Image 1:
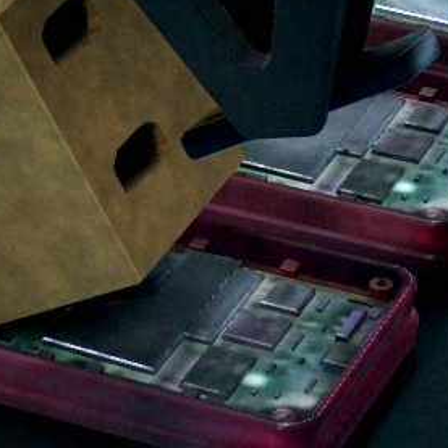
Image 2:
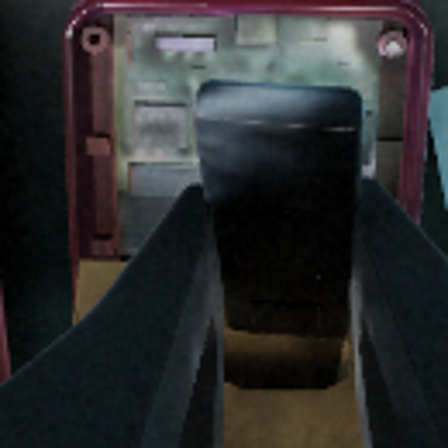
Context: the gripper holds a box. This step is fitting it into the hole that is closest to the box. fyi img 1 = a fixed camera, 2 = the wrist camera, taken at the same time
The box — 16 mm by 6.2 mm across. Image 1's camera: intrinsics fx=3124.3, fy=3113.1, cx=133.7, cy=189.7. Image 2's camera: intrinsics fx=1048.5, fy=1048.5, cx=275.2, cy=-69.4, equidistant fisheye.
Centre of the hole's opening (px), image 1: (141, 156)
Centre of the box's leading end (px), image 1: (199, 136)
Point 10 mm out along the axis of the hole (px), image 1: (186, 142)
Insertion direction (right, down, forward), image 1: [-0.78, 0.25, 0.58]
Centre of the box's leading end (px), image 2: (288, 321)
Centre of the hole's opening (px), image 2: (283, 361)
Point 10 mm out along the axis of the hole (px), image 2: (286, 329)
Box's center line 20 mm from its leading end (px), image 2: (284, 243)
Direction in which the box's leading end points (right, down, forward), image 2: [0.03, 0.74, 0.68]
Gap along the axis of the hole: 13 mm
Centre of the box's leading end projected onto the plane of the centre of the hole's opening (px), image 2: (284, 364)
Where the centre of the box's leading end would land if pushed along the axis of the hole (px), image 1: (140, 155)

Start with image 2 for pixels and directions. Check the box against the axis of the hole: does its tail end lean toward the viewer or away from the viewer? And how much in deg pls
Toward, 1 deg

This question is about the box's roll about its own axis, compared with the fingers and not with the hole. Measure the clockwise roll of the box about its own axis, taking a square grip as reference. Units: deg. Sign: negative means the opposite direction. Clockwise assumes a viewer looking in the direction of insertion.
7

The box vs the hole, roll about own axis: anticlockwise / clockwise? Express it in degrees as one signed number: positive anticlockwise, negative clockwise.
-7

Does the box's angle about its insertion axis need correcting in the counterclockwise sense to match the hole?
Yes.
